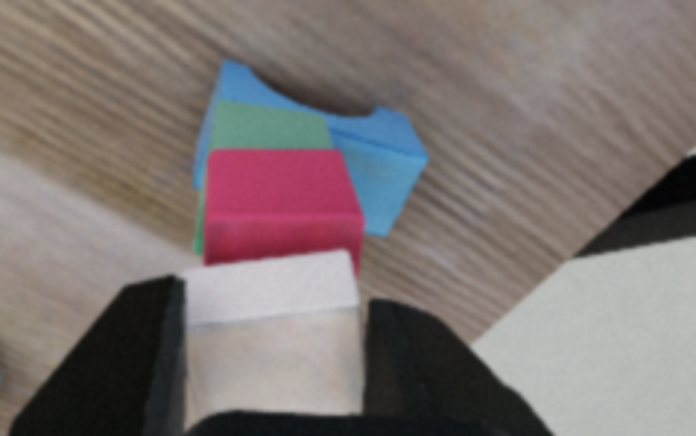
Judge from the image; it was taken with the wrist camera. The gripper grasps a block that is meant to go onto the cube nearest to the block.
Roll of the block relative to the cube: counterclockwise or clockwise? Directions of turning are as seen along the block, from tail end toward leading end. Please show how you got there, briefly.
Across its leading end, its midline runs from (195, 326) to (355, 308)
Matched to the cube, that would run from (193, 315) to (354, 319)
So it's rolled about 10° counterclockwise
Final answer: Counterclockwise

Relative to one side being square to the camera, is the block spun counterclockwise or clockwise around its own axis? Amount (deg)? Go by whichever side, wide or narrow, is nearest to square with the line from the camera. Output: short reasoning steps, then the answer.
Across its leading end, its midline runs from (195, 326) to (355, 308)
Square to the camera, that would run from (193, 320) to (355, 314)
So it's rolled about 6° counterclockwise
Final answer: Counterclockwise, 6 deg

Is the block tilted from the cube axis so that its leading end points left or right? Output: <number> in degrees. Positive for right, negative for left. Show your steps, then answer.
Leading end at (274, 317)
10 mm back along its center line: (276, 357)
If it were straight, that would be at (277, 356)
The difference has a component of 0.9 px left
At about 5.7 px/mm, that's 0.9 / 5.7 = 0.2 mm
Its tail end leans asin(0.2 / 10) = 1° that way, so its leading end points right
Final answer: 1

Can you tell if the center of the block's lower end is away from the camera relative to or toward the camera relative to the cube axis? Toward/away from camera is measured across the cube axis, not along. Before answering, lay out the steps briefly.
Leading end at (274, 317), cube at (280, 285)
Gap along the axis ≈ 3.7 mm
Pushed straight on, it lands at (273, 304)
Its miss has a component of 18.4 px away from the camera
Scale that way ≈ 4.09 px/mm
Offset = 18.4 / 4.09 = 4.5 mm
Final answer: Away

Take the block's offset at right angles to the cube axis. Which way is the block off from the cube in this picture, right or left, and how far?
Left, 1.7 mm

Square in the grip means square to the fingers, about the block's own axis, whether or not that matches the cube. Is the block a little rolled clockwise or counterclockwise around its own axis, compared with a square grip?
Counterclockwise

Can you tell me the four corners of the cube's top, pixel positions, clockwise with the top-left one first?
(202, 216), (367, 219), (350, 346), (203, 344)

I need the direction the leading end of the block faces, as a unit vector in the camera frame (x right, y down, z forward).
[0.00, -0.49, 0.87]

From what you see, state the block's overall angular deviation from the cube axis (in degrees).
2 deg
